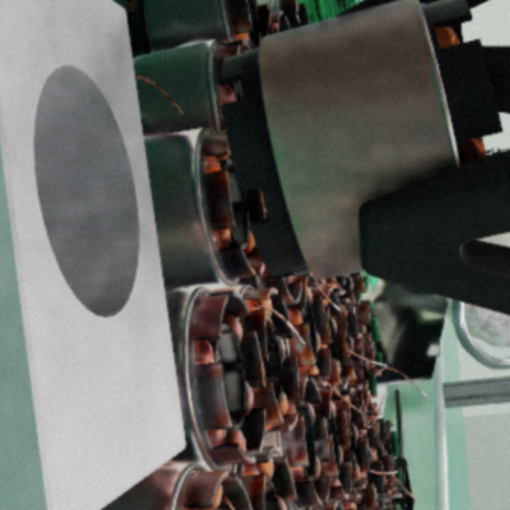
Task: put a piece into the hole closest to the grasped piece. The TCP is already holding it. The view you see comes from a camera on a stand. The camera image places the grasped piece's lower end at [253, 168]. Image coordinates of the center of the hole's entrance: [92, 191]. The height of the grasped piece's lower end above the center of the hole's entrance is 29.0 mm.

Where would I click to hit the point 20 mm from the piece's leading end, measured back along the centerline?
[363, 142]
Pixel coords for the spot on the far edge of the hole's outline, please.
[134, 184]
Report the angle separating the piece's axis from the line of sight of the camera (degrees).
81°
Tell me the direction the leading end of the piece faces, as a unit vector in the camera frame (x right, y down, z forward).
[-0.95, 0.21, 0.24]
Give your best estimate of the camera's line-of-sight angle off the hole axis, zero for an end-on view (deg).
68°
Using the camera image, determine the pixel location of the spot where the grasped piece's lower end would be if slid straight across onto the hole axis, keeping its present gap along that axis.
[245, 164]
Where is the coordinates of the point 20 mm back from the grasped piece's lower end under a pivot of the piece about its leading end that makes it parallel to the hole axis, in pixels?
[364, 148]
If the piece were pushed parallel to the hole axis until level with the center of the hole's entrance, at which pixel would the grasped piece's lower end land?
[106, 193]
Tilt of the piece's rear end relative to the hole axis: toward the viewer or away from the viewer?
Away
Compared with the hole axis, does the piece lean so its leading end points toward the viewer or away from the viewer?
Toward
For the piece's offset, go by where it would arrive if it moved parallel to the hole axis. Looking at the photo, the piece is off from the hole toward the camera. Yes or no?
No
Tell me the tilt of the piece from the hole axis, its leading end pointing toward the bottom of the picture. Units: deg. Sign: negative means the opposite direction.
3
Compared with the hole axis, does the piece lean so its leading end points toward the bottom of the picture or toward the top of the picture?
Down
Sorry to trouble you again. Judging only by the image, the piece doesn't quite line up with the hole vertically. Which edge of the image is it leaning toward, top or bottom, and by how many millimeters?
Bottom, 1.0 mm
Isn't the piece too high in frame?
No
